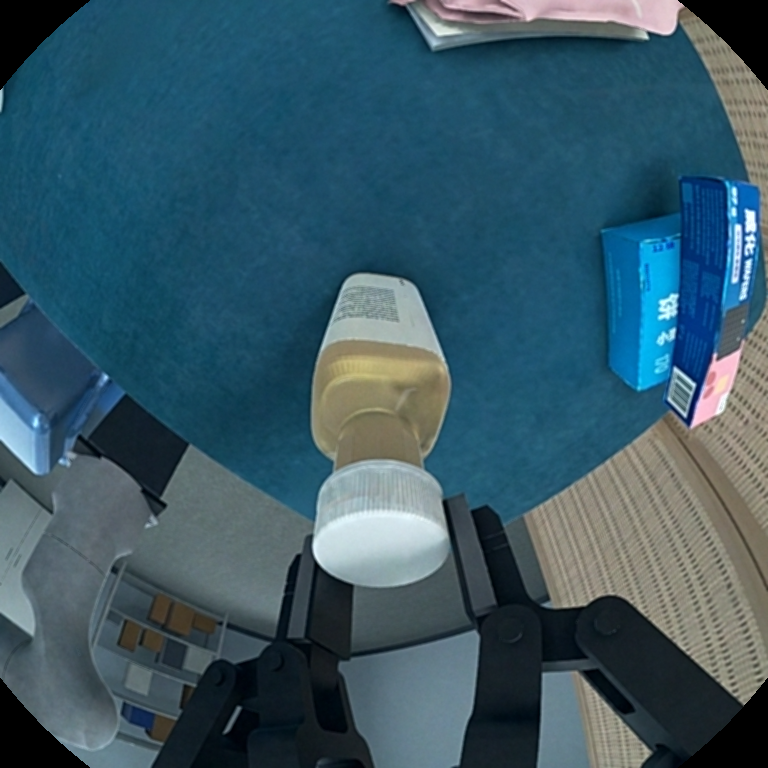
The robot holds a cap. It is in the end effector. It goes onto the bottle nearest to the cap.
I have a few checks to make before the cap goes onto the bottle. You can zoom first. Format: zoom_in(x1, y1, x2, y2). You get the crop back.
zoom_in(320, 410, 520, 610)
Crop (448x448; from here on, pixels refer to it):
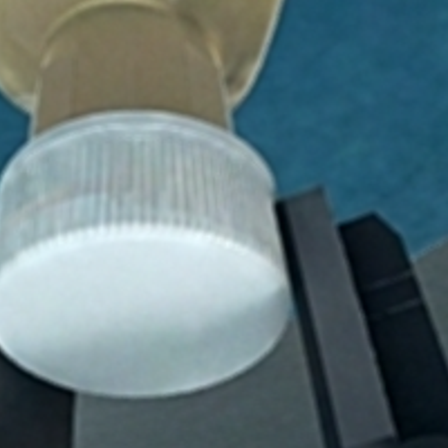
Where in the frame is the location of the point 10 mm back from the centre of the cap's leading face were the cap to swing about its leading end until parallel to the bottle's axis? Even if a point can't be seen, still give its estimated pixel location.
(137, 279)
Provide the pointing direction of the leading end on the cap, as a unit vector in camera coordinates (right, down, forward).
[-0.02, -0.44, 0.90]
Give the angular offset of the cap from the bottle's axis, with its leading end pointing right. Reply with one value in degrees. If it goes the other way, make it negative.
0
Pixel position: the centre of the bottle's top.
(132, 177)
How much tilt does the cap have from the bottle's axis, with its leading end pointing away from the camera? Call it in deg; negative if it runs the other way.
+7
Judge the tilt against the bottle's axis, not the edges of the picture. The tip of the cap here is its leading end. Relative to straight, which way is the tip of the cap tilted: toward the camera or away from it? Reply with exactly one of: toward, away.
away
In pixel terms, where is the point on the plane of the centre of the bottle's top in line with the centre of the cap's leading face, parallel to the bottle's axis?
(134, 151)
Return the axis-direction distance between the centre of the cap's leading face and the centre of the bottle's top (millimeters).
11.9 mm
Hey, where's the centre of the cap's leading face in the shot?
(136, 216)
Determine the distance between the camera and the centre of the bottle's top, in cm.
11.4 cm
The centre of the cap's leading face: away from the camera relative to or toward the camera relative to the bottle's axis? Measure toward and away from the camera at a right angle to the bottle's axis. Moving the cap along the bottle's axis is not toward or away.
toward
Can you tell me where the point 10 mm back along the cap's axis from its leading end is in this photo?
(137, 274)
